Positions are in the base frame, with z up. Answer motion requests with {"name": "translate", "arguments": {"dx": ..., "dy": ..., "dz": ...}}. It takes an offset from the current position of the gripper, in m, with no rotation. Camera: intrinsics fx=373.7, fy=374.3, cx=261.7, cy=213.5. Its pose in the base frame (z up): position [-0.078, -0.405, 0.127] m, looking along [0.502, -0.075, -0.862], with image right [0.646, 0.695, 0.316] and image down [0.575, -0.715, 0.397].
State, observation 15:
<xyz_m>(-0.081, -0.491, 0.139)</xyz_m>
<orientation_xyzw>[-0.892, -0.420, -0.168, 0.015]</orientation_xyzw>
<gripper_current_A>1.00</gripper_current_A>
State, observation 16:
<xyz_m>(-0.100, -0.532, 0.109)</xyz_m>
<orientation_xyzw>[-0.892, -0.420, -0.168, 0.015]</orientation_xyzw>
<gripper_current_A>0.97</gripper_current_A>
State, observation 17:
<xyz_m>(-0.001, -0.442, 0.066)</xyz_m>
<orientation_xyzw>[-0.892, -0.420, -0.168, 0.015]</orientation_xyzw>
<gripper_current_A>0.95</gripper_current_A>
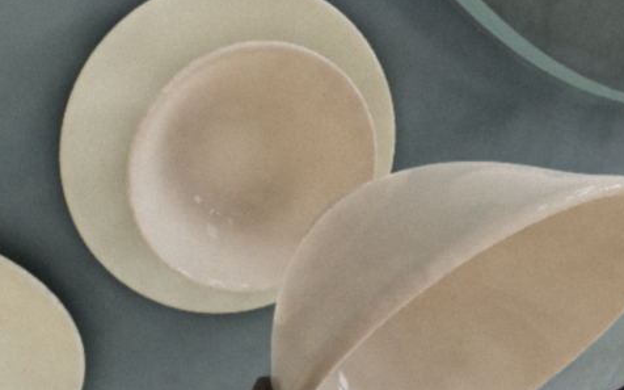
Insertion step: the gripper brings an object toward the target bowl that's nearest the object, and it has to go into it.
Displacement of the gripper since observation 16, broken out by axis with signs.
(0.099, 0.090, -0.043)
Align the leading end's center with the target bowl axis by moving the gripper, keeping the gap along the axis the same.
{"name": "translate", "arguments": {"dx": -0.022, "dy": -0.010, "dz": 0.000}}
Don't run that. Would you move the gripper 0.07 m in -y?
{"name": "translate", "arguments": {"dx": 0.000, "dy": -0.070, "dz": 0.000}}
